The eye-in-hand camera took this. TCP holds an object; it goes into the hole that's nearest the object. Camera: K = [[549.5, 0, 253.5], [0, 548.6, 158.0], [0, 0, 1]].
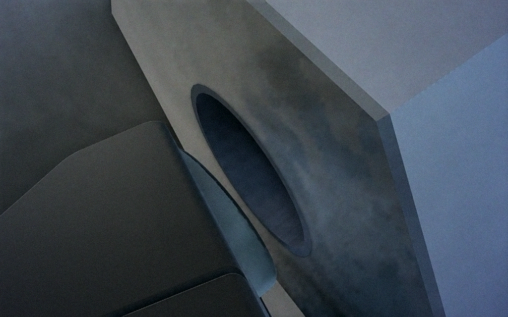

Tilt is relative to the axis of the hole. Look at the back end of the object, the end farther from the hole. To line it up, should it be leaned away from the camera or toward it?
Away
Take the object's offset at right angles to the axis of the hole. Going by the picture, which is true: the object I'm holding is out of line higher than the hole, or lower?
lower
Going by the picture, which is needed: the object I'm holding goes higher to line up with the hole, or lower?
higher
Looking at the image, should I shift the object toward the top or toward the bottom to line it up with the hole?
Shift it toward the top of the image.
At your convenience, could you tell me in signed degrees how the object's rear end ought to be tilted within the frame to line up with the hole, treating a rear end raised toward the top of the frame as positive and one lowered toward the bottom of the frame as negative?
+4°
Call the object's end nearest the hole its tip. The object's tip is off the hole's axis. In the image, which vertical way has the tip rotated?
Up
